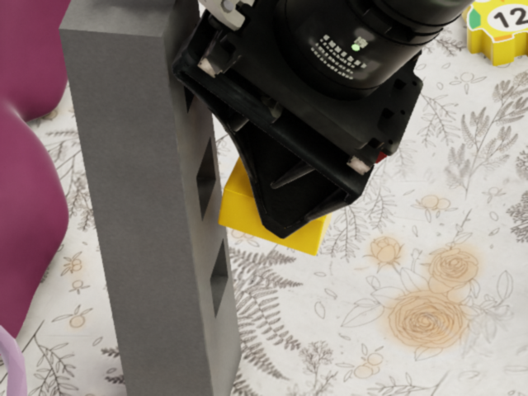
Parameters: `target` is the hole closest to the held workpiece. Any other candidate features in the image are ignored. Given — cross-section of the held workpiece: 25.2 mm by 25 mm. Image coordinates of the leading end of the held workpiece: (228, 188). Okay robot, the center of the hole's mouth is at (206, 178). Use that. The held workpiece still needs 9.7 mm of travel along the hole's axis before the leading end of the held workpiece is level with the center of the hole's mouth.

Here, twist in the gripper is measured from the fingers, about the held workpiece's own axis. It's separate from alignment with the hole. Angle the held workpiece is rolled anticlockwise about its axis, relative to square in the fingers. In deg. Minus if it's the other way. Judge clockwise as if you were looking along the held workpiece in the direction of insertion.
-0.8
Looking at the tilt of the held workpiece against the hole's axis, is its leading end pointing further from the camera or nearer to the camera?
nearer
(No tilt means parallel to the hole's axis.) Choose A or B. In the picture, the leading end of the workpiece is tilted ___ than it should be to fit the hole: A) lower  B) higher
B
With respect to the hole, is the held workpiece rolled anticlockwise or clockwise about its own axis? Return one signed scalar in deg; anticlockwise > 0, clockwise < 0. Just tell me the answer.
-0.6
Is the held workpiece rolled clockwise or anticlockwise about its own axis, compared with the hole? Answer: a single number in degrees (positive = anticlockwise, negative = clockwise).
-0.6
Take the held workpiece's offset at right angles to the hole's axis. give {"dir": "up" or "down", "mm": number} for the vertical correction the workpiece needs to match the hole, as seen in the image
{"dir": "up", "mm": 3.6}
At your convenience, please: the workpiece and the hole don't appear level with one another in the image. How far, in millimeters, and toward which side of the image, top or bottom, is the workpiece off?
Toward the bottom, 3.6 mm
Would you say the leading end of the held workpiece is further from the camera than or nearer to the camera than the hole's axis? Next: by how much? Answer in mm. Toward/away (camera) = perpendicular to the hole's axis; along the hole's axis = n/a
further, 6.6 mm
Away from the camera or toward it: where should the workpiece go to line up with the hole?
Toward it
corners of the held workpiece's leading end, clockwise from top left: (240, 153), (233, 189), (216, 224), (223, 188)
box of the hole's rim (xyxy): [196, 135, 216, 222]
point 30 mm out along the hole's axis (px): (268, 184)
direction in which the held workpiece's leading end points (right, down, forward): [-0.94, -0.31, 0.12]
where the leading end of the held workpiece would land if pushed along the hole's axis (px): (208, 186)
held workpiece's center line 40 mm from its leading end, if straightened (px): (310, 196)
